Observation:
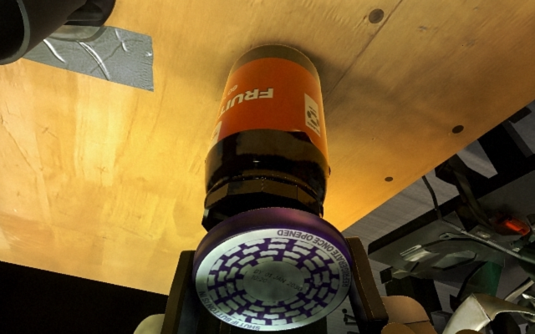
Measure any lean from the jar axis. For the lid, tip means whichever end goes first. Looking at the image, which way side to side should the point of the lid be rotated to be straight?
Right
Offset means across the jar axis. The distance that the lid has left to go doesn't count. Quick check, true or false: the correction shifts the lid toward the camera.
False
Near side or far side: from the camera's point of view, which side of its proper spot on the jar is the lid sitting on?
Near side
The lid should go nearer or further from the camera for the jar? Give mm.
Further, 6 mm.
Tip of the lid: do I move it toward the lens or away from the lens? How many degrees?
Toward the lens, 18°
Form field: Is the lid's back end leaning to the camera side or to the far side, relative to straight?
The back end leans 18° to the camera side.
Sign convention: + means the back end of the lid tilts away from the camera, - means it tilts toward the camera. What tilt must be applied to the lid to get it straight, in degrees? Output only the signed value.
+18
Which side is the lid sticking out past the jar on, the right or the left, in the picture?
right
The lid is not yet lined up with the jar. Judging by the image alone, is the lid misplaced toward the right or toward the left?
Toward the right
